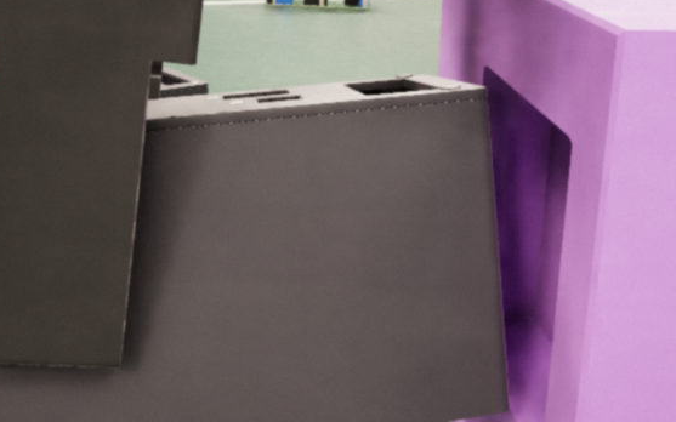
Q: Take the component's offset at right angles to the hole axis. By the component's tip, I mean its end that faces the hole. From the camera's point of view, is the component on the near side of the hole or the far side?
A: The far side.
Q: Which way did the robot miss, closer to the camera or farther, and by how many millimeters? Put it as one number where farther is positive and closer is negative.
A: +8.4 mm
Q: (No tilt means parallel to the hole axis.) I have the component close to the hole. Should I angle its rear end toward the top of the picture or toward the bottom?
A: Top
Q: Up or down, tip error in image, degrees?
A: Up 5°
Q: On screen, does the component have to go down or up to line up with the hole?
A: Down
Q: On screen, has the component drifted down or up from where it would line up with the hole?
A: Up
